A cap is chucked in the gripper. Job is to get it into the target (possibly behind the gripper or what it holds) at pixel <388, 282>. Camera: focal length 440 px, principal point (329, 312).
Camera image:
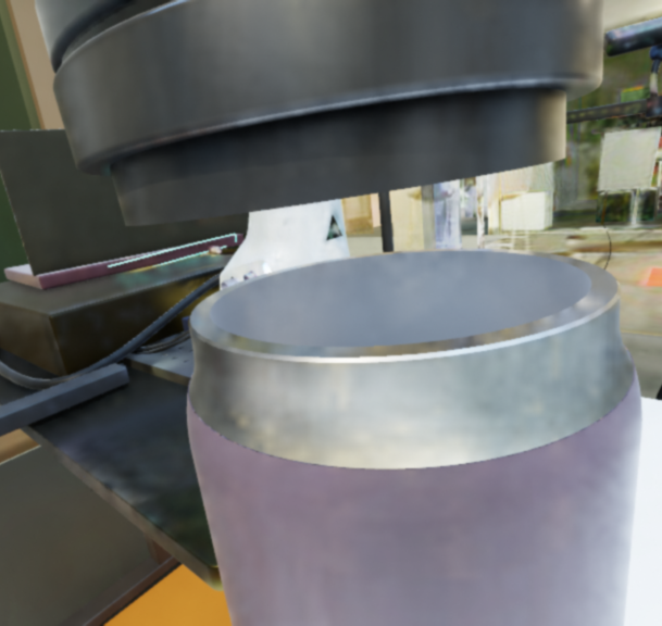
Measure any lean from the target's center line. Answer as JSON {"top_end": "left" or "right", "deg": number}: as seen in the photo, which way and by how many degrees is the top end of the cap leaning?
{"top_end": "left", "deg": 1.9}
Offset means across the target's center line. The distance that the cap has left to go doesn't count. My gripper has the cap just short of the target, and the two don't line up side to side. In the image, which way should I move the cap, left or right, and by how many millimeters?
Right, 7.5 mm
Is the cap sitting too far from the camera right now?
No
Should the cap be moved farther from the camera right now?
Yes
